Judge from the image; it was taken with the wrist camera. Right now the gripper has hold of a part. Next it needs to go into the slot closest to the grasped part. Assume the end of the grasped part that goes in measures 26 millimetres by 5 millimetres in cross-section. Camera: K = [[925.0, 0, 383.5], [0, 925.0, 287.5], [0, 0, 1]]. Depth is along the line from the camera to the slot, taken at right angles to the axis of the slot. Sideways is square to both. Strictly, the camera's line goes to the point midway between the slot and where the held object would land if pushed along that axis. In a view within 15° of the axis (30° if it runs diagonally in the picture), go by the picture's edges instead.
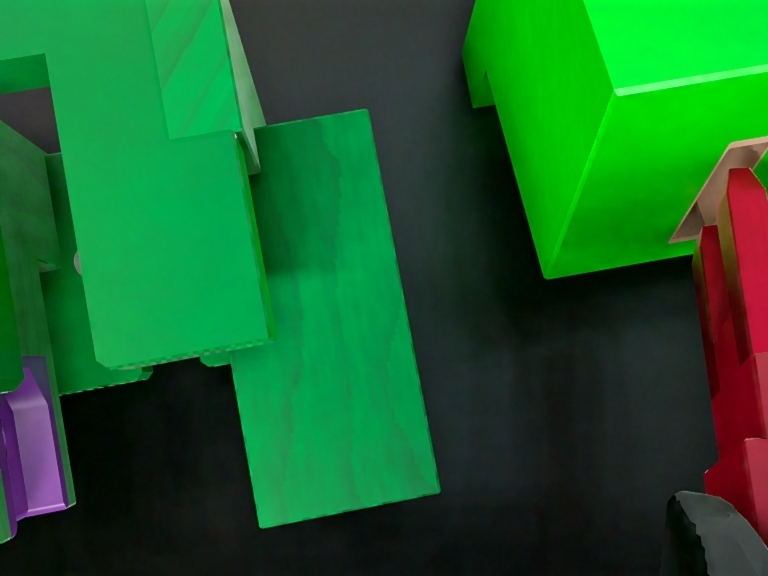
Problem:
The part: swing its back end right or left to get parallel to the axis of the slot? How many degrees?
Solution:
right, 10°
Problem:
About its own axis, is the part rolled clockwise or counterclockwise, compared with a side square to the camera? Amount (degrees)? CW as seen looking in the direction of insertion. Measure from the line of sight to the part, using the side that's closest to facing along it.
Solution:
clockwise, 15°
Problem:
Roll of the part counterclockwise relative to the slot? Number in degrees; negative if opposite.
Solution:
8
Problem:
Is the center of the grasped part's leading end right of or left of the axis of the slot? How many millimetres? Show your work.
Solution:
Leading end at (721, 204), slot at (717, 194)
Gap along the axis ≈ 1.5 mm
Pushed straight in, it lands at (717, 195)
Its miss has a component of 0.3 px right
Scale that way ≈ 7.41 px/mm
Offset = 0.3 / 7.41 = 0.0 mm
So: 0.0 mm
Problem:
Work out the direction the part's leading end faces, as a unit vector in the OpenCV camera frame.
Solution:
[-0.02, -0.94, 0.34]
